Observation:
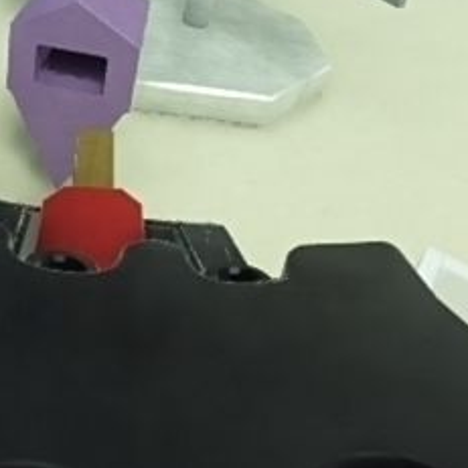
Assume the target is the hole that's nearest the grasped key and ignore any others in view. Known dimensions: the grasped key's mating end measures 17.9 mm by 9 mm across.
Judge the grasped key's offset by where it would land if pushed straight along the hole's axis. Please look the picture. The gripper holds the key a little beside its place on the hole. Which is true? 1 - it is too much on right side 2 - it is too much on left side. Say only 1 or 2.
1
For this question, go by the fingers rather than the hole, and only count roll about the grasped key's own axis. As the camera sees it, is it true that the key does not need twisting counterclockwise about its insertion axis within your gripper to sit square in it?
Yes
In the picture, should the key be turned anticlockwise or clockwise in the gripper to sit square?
clockwise
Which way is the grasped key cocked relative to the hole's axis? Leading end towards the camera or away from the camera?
away
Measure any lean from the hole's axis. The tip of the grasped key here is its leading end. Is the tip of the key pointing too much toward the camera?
No
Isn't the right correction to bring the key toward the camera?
No
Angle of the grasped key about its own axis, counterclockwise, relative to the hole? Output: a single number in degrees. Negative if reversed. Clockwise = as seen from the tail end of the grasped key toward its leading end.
6
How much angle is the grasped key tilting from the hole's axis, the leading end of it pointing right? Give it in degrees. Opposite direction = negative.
-7
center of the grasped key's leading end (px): (96, 131)
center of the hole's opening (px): (69, 70)
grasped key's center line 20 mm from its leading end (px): (94, 177)
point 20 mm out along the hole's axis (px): (55, 102)
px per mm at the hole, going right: 3.2
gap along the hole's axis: 33 mm
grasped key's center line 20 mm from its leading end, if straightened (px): (81, 180)
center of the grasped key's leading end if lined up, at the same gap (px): (43, 128)
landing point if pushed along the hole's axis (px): (114, 70)
